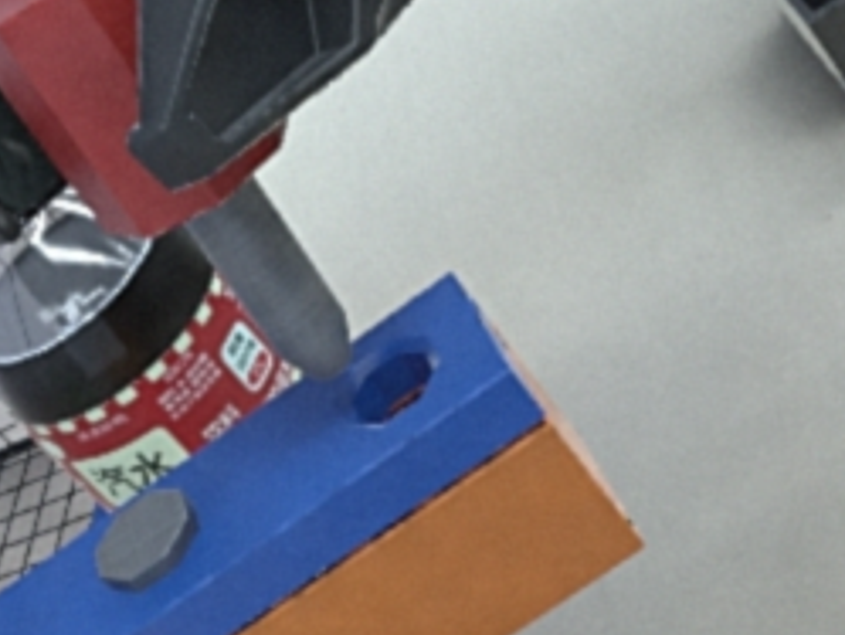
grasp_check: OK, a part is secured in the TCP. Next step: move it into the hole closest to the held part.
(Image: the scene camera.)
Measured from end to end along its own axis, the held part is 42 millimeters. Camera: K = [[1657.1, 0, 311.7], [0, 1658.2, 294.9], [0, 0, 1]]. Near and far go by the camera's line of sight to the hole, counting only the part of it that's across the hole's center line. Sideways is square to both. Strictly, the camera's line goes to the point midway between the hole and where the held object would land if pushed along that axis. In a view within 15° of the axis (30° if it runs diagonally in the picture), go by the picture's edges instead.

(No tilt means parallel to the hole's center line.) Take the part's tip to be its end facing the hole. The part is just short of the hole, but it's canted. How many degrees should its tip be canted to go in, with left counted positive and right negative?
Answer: -5°

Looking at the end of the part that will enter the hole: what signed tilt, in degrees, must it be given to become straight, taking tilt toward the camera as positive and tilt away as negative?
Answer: -5°

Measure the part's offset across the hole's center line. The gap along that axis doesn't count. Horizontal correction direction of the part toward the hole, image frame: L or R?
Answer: R

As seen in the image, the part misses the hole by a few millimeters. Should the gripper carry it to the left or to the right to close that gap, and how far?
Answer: To the right, 2.7 mm
